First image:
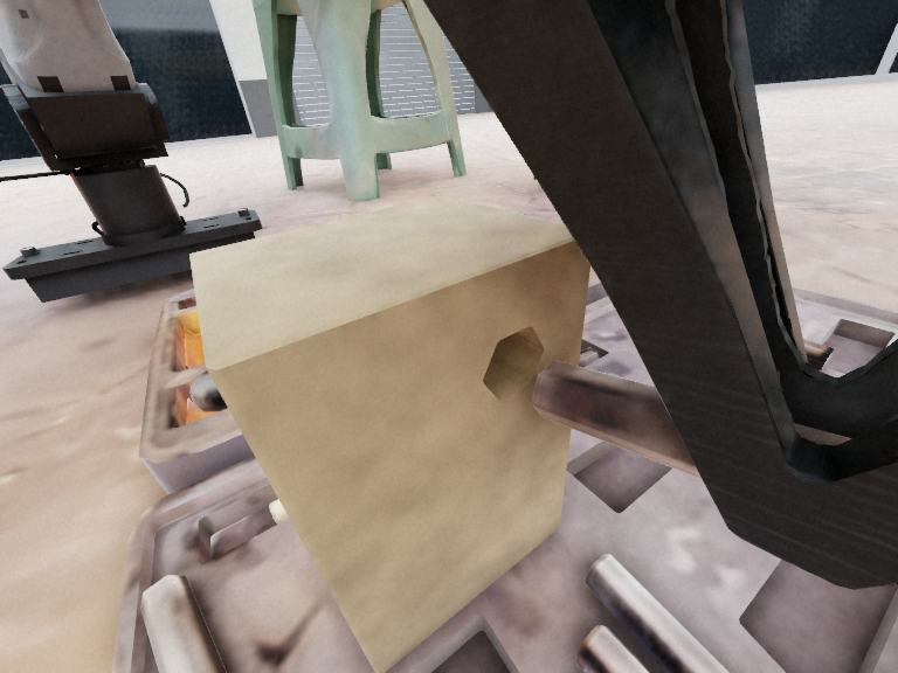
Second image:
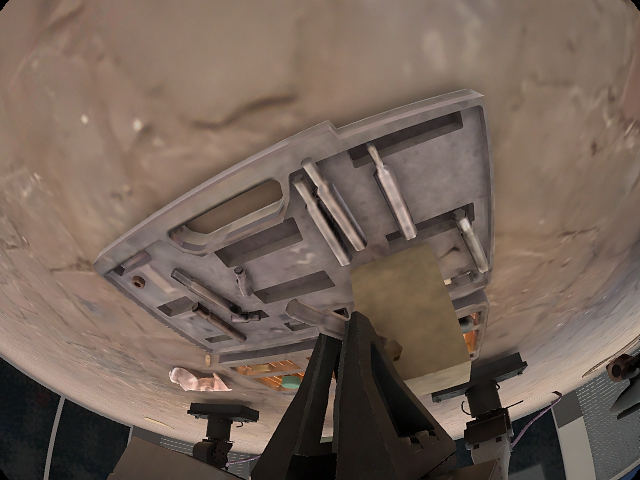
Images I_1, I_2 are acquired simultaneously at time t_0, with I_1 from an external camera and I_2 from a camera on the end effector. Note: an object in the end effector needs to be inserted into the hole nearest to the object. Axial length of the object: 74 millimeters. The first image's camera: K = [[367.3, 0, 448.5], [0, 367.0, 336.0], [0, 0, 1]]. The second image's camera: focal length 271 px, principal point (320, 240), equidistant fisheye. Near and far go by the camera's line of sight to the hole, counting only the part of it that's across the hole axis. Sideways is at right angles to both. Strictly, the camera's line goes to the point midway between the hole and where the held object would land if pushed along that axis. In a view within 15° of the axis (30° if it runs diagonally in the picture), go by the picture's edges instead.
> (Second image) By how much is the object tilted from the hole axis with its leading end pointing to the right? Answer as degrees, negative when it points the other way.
13.3

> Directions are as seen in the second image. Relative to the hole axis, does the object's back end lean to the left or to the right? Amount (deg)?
13.3 degrees left

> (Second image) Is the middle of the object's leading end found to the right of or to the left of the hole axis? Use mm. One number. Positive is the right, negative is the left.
-4.6

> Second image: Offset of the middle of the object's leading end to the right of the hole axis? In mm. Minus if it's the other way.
-4.6

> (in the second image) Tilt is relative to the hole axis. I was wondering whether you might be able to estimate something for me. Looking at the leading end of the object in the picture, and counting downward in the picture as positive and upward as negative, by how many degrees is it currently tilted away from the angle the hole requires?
-7.4°

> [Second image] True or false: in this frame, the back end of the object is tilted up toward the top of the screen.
False

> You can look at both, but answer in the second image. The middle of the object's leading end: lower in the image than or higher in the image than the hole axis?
higher

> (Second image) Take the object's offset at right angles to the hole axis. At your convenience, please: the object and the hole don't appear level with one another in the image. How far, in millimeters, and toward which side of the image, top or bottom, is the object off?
Toward the top, 5.6 mm

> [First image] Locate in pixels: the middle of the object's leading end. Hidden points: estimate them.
(544, 387)

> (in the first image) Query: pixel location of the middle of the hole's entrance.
(514, 364)

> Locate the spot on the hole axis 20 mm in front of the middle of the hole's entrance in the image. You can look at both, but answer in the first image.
(608, 426)

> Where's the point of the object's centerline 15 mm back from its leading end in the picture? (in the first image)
(625, 413)

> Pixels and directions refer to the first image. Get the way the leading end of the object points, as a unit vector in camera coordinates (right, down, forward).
[-0.71, -0.20, 0.67]

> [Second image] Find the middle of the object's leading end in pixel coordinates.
(380, 342)

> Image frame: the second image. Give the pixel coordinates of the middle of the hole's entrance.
(390, 351)

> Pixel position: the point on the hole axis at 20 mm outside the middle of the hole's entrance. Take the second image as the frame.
(381, 339)

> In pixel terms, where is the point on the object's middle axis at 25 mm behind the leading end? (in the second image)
(358, 334)

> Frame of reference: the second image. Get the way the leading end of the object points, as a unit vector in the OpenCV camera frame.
[0.64, 0.46, 0.62]

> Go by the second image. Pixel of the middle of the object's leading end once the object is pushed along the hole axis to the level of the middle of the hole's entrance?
(381, 344)

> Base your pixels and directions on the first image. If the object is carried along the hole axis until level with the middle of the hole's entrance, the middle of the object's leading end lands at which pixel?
(531, 378)

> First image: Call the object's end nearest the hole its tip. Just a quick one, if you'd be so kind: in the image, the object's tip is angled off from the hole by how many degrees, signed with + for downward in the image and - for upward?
+14.8°

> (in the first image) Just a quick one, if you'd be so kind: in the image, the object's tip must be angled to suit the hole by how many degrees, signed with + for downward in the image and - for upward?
-14.8°

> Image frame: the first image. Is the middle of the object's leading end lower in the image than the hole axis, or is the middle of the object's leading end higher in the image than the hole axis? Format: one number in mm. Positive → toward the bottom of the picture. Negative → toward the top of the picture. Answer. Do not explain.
0.5
